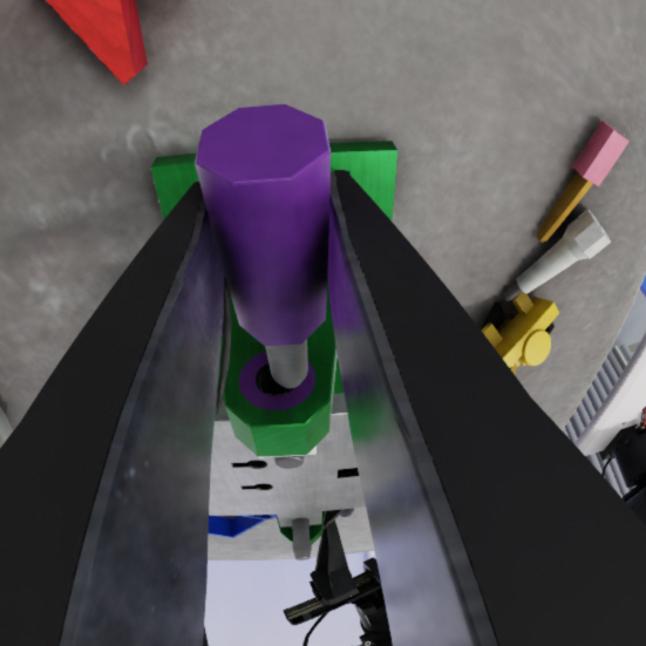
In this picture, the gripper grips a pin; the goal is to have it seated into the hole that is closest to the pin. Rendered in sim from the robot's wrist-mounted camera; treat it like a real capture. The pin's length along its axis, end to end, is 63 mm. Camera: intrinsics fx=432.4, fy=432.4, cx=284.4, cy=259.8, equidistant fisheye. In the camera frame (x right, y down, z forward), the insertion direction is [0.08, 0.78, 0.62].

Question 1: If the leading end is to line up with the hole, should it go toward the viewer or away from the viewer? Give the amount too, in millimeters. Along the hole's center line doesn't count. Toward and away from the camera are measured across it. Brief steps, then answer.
Leading end at [290, 376], hole at [277, 378]
Gap along the axis ≈ 4.7 mm
Pushed straight in, it lands at [291, 388]
Its miss has a component of 11.4 px toward the viewer
Scale that way ≈ 3.44 px/mm
Offset = 11.4 / 3.44 = 3.3 mm
So: Away, 3.3 mm

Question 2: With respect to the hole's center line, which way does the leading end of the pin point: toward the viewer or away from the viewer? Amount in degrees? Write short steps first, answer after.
If it were straight, the pin would be seen about 36° from end-on
It's seen about 23° from end-on
Its tail end leans 36 - 23 = 13° toward the viewer, so its leading end points away from the viewer
So: Away, 13 deg
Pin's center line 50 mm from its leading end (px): [271, 221]
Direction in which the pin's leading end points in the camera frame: [0.06, 0.62, 0.78]
